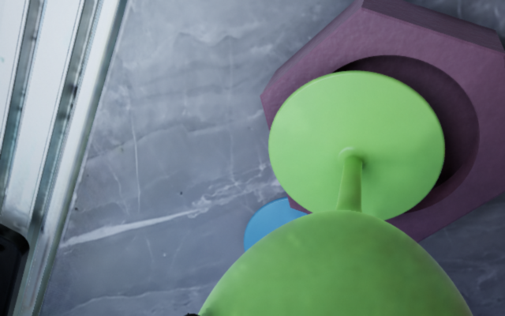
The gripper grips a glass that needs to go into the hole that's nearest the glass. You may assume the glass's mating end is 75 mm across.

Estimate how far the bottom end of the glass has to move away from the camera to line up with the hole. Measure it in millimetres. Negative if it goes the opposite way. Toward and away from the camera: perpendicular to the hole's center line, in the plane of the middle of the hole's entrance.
-2
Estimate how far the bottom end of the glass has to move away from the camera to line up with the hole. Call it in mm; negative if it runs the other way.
-2
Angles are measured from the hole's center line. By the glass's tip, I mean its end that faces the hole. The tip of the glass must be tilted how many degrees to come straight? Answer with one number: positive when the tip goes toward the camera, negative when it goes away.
-2°
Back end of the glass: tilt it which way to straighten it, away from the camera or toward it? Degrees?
Toward the camera, 2°
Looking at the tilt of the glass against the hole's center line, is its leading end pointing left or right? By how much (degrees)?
Left, 3 deg
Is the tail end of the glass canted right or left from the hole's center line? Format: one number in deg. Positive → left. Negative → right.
-3
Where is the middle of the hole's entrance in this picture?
(385, 140)
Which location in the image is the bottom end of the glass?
(354, 151)
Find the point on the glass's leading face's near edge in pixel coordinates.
(365, 70)
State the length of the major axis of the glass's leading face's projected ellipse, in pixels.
176 px
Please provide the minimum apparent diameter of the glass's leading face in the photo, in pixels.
151 px
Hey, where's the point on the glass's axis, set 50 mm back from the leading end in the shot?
(347, 219)
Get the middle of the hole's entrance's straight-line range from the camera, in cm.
26.5 cm
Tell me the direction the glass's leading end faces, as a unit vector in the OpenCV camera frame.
[0.20, -0.50, 0.84]
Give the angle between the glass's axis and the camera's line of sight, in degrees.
30 deg
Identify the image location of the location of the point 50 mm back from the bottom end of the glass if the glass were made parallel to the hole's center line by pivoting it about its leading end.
(341, 213)
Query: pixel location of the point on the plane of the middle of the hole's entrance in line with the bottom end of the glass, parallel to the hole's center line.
(356, 139)
